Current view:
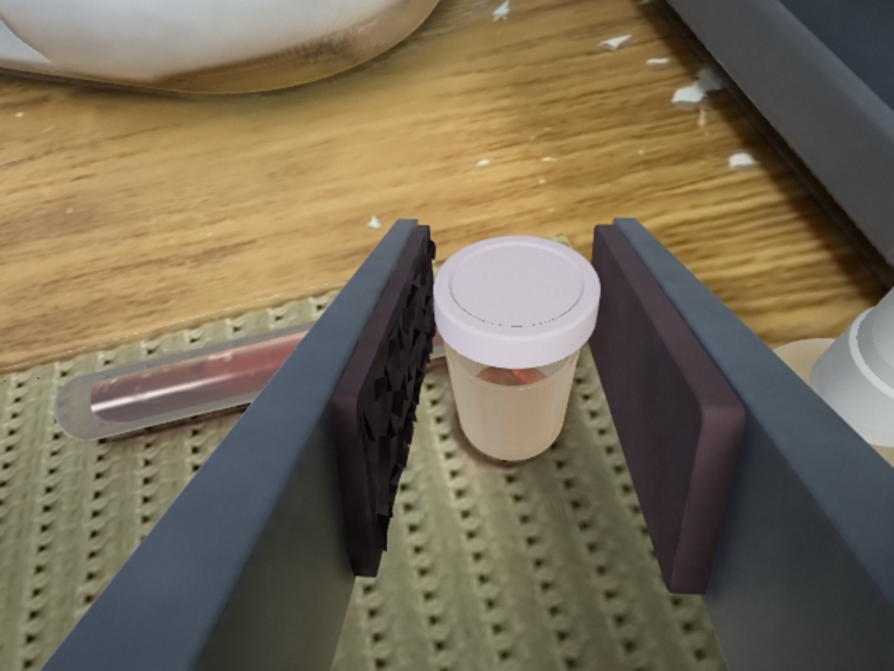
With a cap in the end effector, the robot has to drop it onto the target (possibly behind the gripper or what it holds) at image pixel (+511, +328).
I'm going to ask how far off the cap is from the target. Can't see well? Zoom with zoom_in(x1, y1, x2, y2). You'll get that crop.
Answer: zoom_in(420, 200, 670, 450)
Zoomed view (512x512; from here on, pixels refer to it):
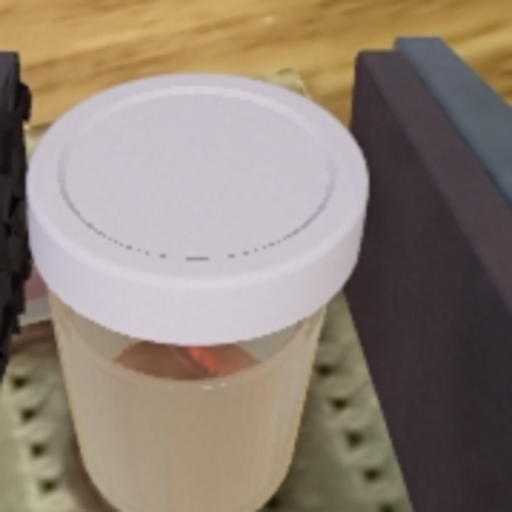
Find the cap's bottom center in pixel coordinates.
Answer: (192, 227)
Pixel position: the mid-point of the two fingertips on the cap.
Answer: (189, 164)
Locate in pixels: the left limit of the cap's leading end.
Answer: (29, 223)
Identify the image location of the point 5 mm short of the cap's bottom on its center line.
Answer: (194, 173)
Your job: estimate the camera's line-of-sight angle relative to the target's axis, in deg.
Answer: 32.8
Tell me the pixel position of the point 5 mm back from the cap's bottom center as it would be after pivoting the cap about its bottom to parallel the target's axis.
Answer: (194, 186)
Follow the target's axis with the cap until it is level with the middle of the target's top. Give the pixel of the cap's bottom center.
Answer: (191, 261)
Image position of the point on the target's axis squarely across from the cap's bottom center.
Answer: (188, 229)
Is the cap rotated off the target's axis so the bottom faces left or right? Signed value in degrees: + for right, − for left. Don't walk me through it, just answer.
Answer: -0.1
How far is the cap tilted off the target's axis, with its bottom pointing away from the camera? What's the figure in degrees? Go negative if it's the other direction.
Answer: -14.0
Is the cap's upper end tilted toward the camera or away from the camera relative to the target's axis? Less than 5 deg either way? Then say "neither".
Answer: away
